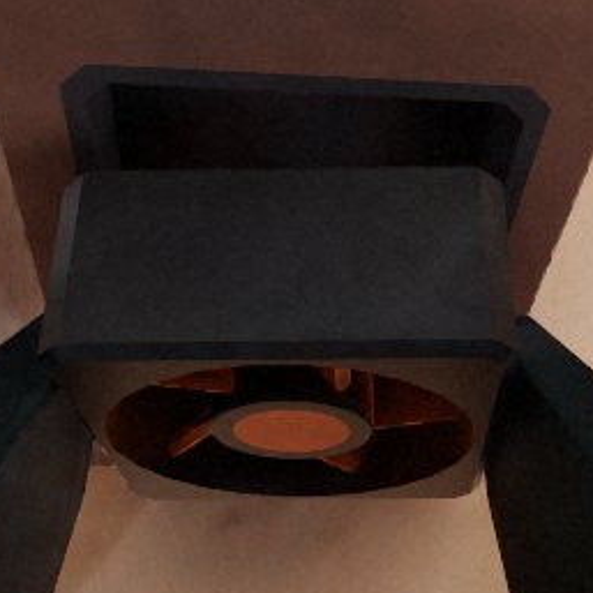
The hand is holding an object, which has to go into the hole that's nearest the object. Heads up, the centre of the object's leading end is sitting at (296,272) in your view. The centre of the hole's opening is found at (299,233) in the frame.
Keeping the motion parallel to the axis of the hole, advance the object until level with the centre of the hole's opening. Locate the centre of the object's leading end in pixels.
(296,236)

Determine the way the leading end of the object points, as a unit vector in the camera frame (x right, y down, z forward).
[0.00, -0.88, 0.48]

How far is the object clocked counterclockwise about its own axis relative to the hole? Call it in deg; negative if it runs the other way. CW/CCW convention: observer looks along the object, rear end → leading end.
+6

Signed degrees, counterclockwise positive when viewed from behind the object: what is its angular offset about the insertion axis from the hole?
+6

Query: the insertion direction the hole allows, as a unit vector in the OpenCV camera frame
[-0.01, -0.82, 0.58]

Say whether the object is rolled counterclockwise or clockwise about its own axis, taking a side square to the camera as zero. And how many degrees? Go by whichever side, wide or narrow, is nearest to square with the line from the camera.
counterclockwise, 5 degrees

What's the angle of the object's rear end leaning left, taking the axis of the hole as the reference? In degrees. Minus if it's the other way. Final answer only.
+1

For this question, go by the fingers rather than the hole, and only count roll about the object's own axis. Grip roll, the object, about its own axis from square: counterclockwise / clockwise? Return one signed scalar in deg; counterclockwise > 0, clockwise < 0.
+7

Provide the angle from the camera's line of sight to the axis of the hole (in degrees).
51 degrees

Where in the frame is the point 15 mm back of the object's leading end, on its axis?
(292,396)

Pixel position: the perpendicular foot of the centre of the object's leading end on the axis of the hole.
(299,269)

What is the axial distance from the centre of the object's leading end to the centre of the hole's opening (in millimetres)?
5.1 mm

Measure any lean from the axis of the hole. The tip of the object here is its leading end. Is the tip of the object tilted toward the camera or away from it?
toward
